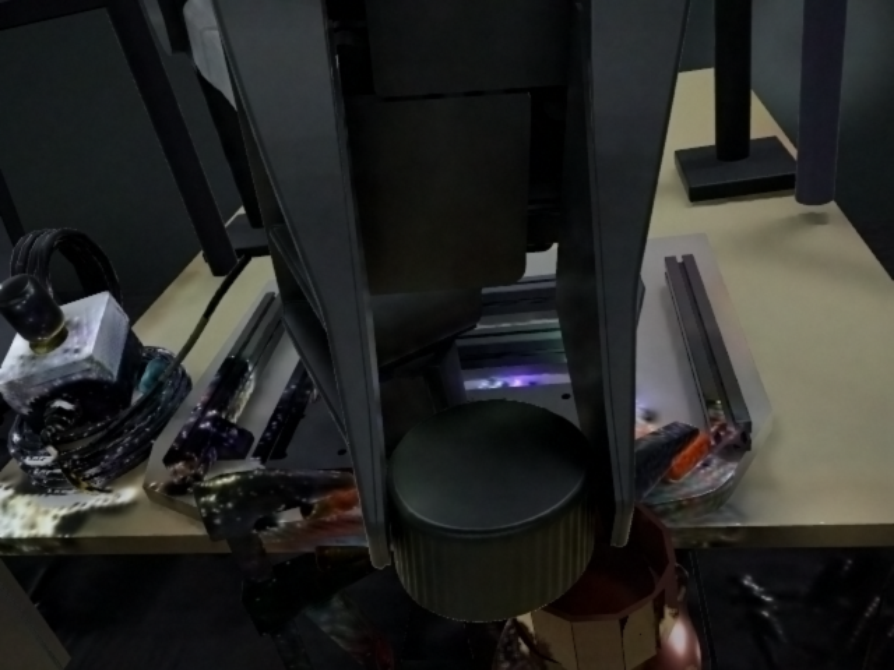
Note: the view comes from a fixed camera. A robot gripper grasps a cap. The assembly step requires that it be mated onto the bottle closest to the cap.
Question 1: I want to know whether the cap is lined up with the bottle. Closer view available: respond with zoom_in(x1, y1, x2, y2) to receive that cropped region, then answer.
zoom_in(220, 140, 750, 670)
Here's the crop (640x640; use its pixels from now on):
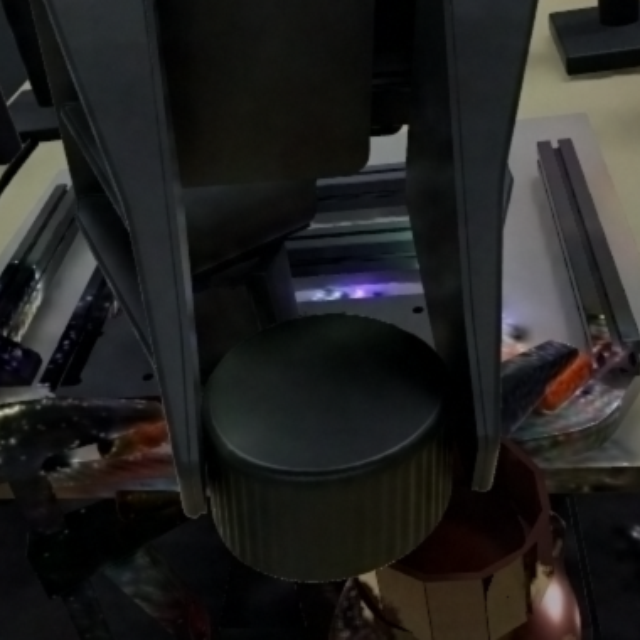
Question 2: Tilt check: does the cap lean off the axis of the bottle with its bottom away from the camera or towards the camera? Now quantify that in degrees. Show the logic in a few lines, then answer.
If it were straight, the cap would be seen about 43° from end-on
It's seen about 45° from end-on
Its tail end leans 45 - 43 = 2° away from the camera, so its bottom points towards the camera
Answer: Towards, 2°
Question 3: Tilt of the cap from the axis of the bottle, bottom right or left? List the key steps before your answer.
Bottom at (333, 489)
20 mm back along its center line: (329, 388)
If it were straight, that would be at (312, 393)
The difference has a component of 17.9 px right
At about 6.87 px/mm, that's 17.9 / 6.87 = 2.6 mm
Its tail end leans asin(2.6 / 20) = 7° that way, so its bottom points left
Answer: Left
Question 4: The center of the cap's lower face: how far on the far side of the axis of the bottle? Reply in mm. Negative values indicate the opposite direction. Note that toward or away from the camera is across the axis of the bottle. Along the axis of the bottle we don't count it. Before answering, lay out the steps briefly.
Bottom at (333, 489), bottle at (445, 496)
Gap along the axis ≈ 11.5 mm
Pushed straight on, it lands at (344, 539)
Its miss has a component of 27.3 px towards the camera
Scale that way ≈ 4.82 px/mm
Offset = 27.3 / 4.82 = 5.7 mm
Answer: -5.7
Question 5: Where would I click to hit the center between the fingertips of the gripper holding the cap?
(347, 480)
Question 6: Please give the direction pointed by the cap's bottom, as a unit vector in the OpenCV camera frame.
[0.06, 0.87, 0.48]
